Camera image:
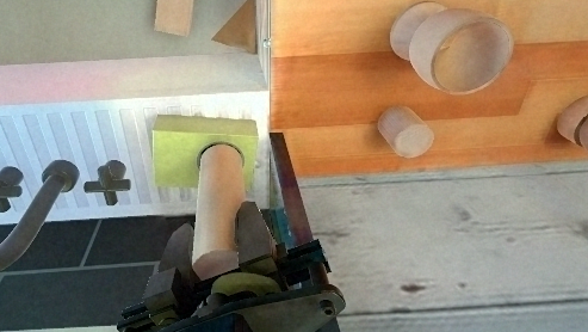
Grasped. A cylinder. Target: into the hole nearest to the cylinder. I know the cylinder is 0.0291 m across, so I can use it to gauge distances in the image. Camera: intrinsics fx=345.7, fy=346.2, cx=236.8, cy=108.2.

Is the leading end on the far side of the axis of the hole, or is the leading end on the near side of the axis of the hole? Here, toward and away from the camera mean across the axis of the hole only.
near side
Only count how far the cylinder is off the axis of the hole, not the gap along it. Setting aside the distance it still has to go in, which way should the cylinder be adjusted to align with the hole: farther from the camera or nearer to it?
Farther
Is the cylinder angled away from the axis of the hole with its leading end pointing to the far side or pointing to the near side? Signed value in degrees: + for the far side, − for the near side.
1
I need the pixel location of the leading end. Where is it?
(221, 162)
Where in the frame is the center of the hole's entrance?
(220, 161)
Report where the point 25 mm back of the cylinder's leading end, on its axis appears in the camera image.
(221, 184)
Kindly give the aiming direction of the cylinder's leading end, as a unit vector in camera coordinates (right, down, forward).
[-0.05, -0.45, 0.89]
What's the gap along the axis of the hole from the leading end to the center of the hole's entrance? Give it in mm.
10 mm
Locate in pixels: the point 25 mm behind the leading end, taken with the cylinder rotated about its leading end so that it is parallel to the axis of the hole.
(221, 185)
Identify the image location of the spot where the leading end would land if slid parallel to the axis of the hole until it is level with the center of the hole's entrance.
(221, 154)
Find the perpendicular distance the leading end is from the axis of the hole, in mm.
7
